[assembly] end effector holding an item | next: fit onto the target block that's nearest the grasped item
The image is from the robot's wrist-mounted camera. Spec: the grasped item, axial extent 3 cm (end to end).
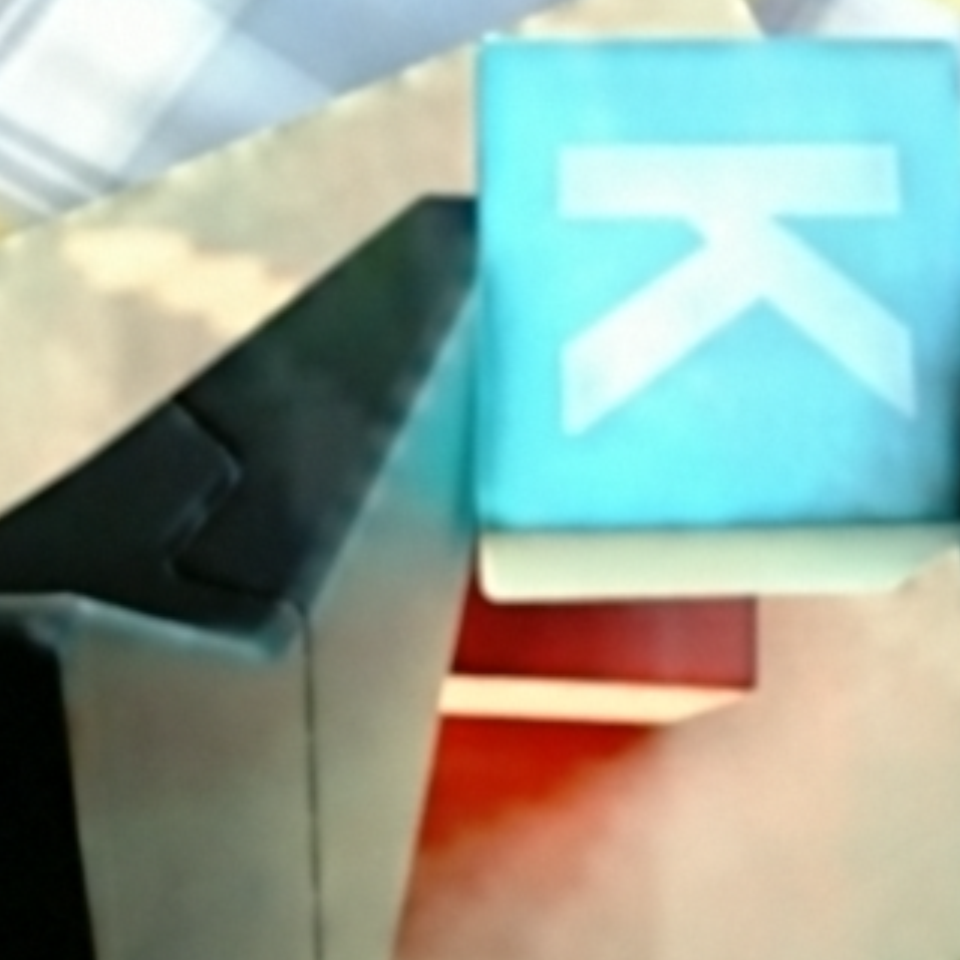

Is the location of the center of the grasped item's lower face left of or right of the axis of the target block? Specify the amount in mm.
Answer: Right, 0.9 mm

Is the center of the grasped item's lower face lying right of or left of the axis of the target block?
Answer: Right

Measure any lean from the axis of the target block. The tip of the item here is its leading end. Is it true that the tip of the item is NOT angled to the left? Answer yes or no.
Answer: yes

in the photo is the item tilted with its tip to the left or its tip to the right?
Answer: right

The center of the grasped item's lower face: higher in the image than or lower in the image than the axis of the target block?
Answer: Higher

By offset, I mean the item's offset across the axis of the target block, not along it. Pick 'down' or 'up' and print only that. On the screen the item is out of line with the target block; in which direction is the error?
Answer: up

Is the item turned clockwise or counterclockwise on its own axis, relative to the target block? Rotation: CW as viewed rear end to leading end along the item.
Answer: Counterclockwise

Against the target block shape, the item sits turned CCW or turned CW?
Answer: CCW
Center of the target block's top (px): (595, 510)
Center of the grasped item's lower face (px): (683, 392)
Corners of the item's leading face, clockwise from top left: (482, 203), (866, 201), (895, 592), (484, 601)
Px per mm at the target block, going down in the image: 11.6
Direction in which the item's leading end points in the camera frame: [-0.06, 0.31, 0.95]
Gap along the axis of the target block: 27.2 mm
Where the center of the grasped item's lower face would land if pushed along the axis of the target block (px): (606, 471)
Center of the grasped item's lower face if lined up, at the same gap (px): (671, 438)
